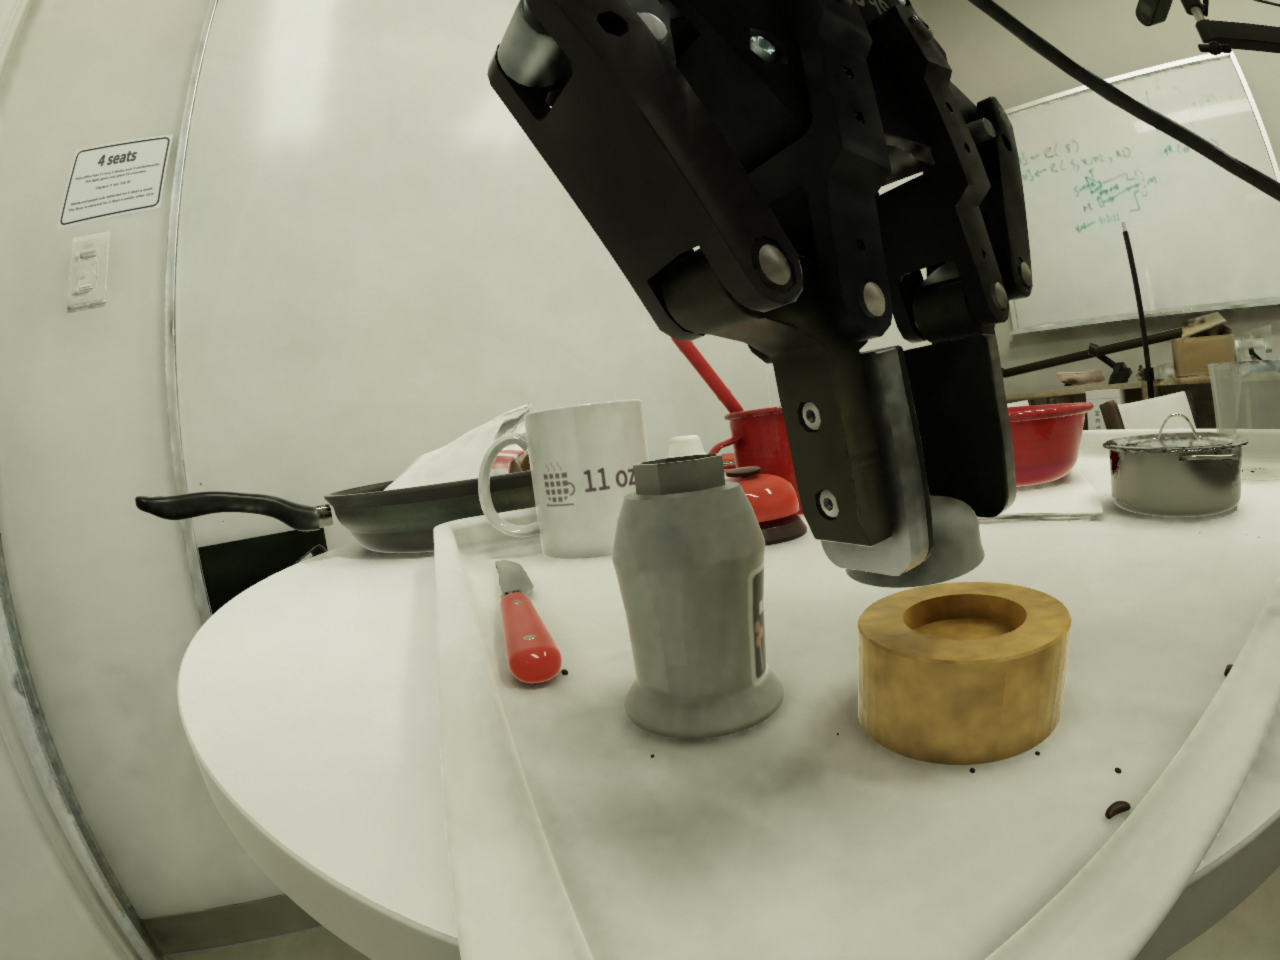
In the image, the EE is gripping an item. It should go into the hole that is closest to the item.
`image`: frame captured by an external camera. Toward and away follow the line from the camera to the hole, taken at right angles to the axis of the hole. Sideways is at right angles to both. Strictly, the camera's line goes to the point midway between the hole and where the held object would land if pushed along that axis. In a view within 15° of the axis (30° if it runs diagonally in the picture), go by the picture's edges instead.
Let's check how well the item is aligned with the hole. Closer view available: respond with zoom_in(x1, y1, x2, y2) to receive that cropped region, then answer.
zoom_in(670, 410, 1080, 820)
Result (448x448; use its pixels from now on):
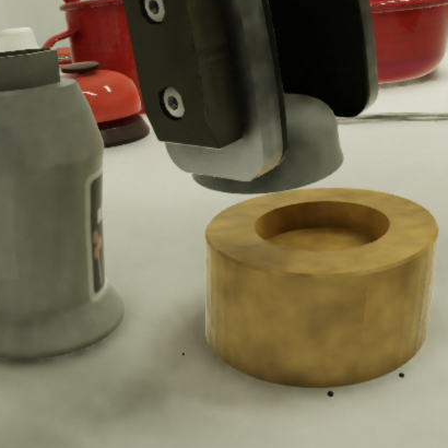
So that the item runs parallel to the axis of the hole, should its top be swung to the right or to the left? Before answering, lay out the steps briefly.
Lower end at (267, 162)
10 mm back along its center line: (262, 112)
If it were straight, that would be at (265, 110)
The difference has a component of 2.8 px to the left
At about 5.21 px/mm, that's 2.8 / 5.21 = 0.5 mm
Its top leans asin(0.5 / 10) = 3° that way, so its lower end points to the right
So: right
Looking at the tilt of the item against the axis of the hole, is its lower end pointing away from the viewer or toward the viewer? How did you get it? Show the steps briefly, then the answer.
Lower end at (267, 162)
10 mm back along its center line: (262, 112)
If it were straight, that would be at (265, 110)
The difference has a component of 0.9 px toward the viewer
At about 1.03 px/mm, that's 0.9 / 1.03 = 0.9 mm
Its top leans asin(0.9 / 10) = 5° that way, so its lower end points away from the viewer
So: away
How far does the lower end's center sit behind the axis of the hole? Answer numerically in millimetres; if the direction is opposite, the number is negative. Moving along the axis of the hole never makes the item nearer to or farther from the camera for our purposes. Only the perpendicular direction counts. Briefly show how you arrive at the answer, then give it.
Lower end at (267, 162), hole at (322, 223)
Gap along the axis ≈ 18.7 mm
Pushed straight in, it lands at (267, 254)
Its miss has a component of 29.7 px toward the viewer
Scale that way ≈ 1.78 px/mm
Offset = 29.7 / 1.78 = 16.7 mm
So: -16.7
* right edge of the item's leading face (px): (343, 155)
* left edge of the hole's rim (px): (254, 225)
